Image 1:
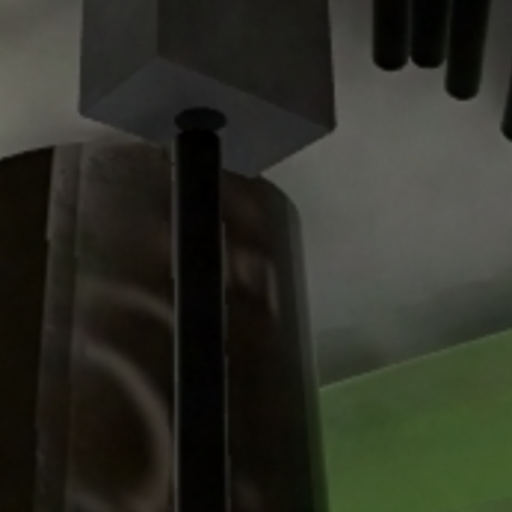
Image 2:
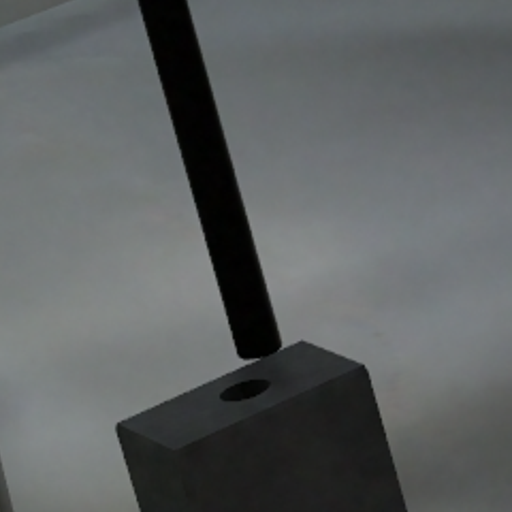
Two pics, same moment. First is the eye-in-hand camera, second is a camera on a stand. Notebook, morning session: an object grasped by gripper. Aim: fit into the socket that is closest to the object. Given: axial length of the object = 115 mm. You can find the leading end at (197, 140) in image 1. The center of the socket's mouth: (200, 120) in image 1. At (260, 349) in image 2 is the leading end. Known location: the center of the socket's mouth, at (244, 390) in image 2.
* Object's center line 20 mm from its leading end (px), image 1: (200, 345)
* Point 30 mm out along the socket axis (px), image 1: (202, 426)
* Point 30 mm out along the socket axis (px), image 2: (156, 87)
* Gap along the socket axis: 3.7 mm
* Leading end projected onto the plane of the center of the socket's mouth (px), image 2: (270, 386)
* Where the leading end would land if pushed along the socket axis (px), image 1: (196, 106)

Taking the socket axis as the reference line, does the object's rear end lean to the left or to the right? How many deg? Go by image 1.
Right, 0.5°

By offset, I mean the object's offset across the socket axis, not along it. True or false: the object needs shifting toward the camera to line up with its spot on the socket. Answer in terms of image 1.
False

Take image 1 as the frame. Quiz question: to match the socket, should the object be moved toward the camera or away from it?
Away from it

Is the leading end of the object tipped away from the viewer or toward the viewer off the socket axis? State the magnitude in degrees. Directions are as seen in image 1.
Away, 0.7°

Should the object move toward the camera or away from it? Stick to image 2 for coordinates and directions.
away

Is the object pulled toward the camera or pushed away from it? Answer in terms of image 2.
pulled

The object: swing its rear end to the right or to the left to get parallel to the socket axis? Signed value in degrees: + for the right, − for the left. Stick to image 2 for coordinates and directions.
-0.4
